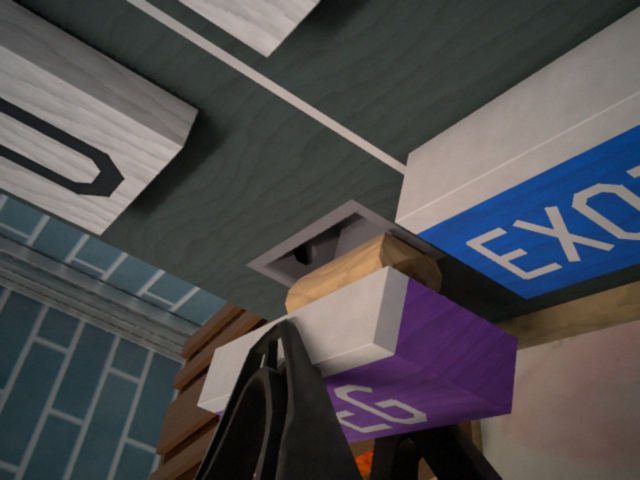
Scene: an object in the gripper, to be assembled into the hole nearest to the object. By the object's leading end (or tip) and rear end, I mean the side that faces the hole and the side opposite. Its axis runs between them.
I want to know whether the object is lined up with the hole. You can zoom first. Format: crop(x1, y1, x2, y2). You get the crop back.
crop(210, 160, 530, 480)
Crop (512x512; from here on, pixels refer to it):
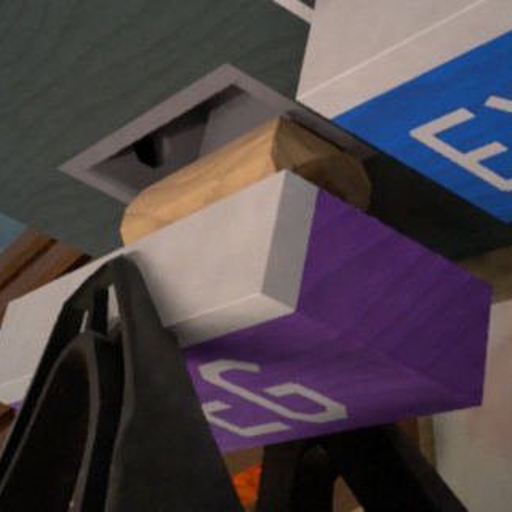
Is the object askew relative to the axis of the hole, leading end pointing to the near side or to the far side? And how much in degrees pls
1° to the far side
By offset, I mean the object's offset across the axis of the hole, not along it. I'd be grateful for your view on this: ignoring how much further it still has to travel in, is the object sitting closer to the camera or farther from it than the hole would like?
closer
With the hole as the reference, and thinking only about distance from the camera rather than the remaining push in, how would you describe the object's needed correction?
Further from the camera
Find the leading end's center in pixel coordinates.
x=245, y=176
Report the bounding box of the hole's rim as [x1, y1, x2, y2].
[86, 85, 341, 220]
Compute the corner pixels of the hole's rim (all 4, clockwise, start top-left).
x=86, y=171, x=231, y=85, x=341, y=148, x=184, y=220
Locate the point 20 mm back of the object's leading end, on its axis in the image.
x=218, y=294
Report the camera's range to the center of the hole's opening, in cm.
17.7 cm
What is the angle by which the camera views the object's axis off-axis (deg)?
61
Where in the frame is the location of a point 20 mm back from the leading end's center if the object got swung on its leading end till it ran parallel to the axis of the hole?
x=218, y=295
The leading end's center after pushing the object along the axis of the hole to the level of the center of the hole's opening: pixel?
x=247, y=164
